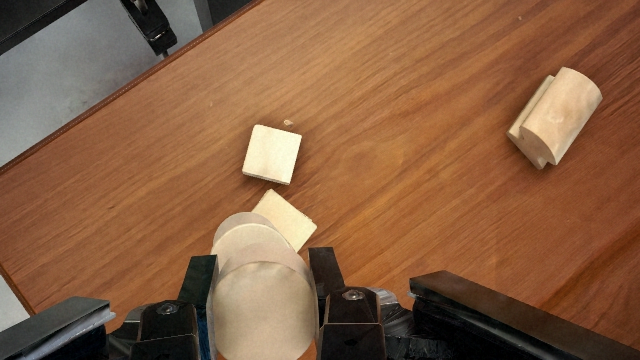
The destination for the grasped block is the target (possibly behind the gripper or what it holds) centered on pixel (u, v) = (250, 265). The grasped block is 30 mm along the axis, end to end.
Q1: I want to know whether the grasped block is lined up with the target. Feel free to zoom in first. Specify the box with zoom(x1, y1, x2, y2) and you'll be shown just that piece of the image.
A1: zoom(180, 170, 370, 360)
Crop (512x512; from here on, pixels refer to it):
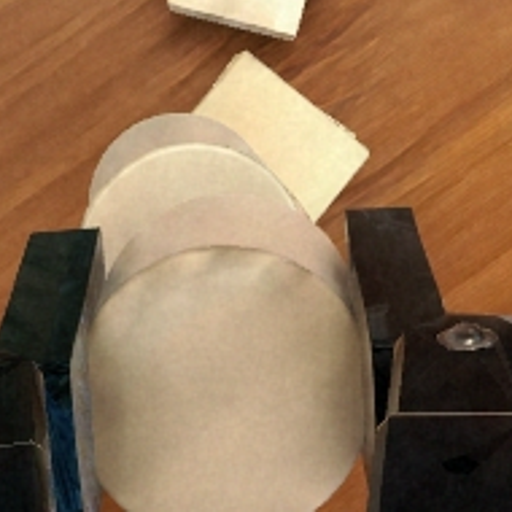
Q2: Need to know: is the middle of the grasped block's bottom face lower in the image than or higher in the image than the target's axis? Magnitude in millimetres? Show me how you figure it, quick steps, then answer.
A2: Leading end at (229,319), target at (190,256)
Gap along the axis ≈ 21.5 mm
Pushed straight on, it lands at (228,306)
Its miss has a component of 50.4 px toward the bottom of the picture
Scale that way ≈ 8.16 px/mm
Offset = 50.4 / 8.16 = 6.2 mm
Final answer: lower, 6.2 mm
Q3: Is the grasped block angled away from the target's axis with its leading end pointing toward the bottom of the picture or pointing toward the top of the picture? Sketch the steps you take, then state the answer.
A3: Leading end at (229,319)
20 mm back along its center line: (227,367)
If it were straight, that would be at (230,334)
The difference has a component of 32.8 px toward the bottom of the picture
At about 10.13 px/mm, that's 32.8 / 10.13 = 3.2 mm
Its tail end leans asin(3.2 / 20) = 9° that way, so its leading end points toward the top of the picture
Final answer: up
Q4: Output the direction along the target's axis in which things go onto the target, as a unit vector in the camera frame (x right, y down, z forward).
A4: [-0.09, 0.09, 0.99]
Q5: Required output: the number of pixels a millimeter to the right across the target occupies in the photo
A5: 8.1
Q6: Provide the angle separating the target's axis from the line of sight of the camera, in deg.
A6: 2 degrees
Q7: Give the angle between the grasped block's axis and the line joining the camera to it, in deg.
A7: 14 degrees
